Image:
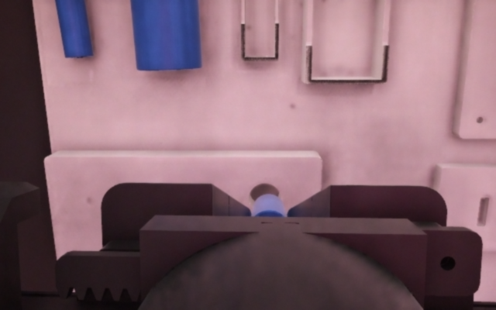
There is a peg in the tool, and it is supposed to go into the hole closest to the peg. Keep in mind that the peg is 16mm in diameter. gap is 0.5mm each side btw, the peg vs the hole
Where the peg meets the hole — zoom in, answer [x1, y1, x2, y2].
[230, 160, 330, 260]
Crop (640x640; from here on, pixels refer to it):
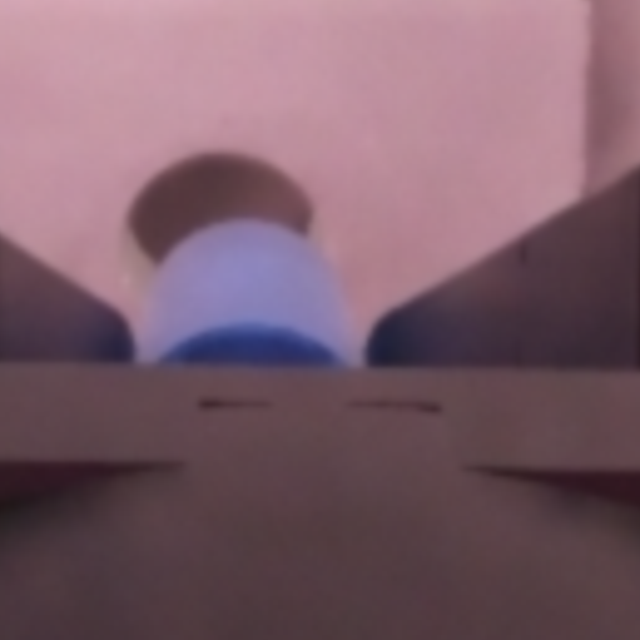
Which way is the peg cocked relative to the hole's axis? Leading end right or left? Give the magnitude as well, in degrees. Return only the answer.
0°
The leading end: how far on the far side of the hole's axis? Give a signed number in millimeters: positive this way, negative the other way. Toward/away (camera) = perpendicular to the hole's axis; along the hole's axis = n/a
-1.5
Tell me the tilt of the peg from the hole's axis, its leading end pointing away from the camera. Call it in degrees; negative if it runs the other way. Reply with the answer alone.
12
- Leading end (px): (246, 320)
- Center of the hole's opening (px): (221, 250)
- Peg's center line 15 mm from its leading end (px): (247, 354)
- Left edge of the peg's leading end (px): (143, 324)
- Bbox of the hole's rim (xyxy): [120, 154, 321, 345]
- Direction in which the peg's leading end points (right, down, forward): [0.04, -0.03, 1.00]
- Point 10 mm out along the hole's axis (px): (222, 293)
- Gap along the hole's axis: 19.9 mm
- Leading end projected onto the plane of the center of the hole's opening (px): (241, 233)
